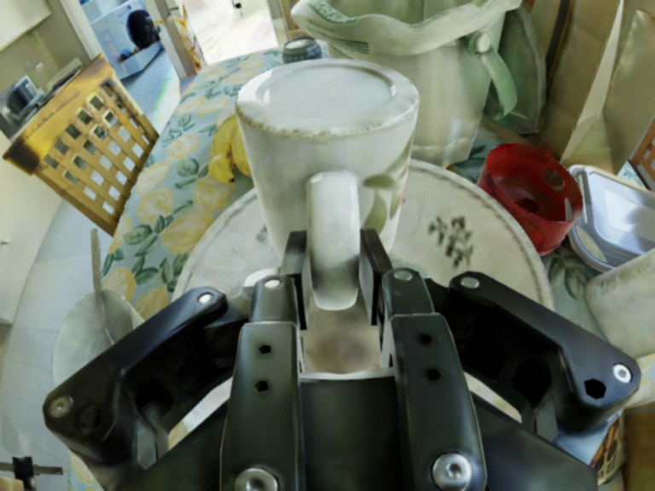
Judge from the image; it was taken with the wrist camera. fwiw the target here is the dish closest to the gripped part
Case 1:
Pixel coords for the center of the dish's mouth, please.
(357,302)
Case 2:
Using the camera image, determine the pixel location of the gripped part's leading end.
(332,225)
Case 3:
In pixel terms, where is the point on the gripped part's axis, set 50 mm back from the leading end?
(329,166)
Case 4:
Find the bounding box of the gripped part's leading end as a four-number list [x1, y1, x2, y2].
[270, 183, 394, 280]
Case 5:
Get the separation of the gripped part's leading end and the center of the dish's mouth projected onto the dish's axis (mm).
55.2 mm
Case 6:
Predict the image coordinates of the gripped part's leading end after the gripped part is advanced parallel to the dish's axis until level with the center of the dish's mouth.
(341,266)
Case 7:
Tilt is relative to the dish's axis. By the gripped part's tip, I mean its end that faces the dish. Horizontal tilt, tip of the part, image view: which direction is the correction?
Right
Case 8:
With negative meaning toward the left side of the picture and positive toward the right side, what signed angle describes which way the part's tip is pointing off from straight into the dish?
-7°
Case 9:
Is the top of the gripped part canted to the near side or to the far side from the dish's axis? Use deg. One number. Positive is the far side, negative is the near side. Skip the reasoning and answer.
3
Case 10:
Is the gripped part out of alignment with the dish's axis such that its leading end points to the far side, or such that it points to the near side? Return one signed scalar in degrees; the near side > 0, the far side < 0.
3
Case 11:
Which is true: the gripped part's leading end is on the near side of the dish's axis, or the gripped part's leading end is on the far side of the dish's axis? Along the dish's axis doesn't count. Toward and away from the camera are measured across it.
Far side
